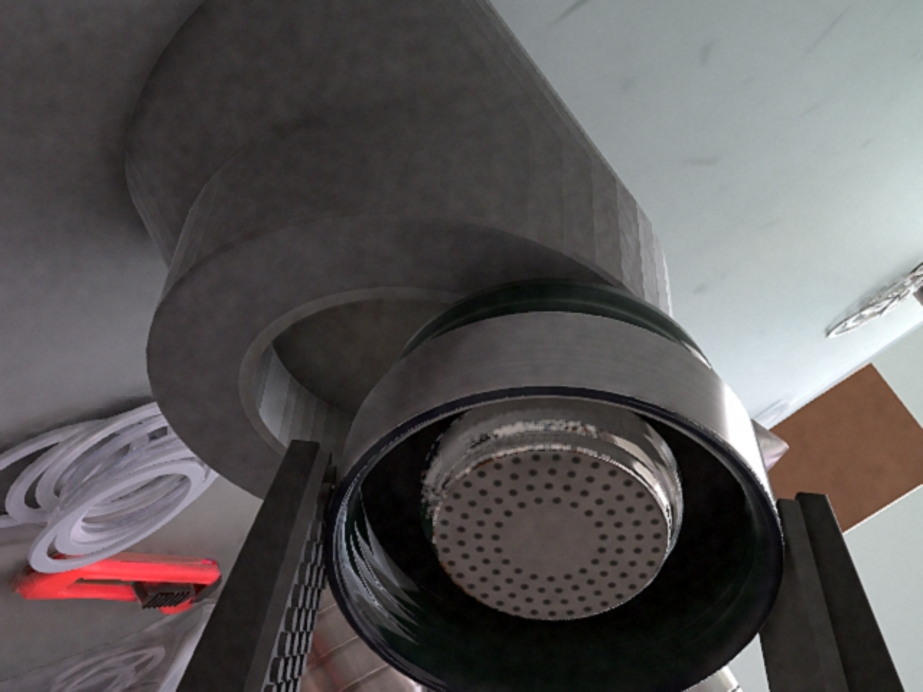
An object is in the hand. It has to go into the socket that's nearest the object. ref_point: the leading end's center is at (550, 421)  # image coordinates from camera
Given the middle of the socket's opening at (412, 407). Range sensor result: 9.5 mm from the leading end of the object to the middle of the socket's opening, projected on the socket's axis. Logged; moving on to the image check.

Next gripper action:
Tilt the object's tail end 16° away from the camera, pivoting on its leading end. Move the object 25.6 mm left and 10.6 mm away from the camera. Then guide it straight in.
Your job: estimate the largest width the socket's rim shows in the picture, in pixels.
320
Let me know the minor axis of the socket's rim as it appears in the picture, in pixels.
193
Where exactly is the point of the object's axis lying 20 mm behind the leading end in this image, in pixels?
(549, 496)
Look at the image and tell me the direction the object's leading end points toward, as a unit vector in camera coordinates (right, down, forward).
[0.08, -0.55, 0.83]
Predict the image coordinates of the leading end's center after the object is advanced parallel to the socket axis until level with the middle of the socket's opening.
(549, 379)
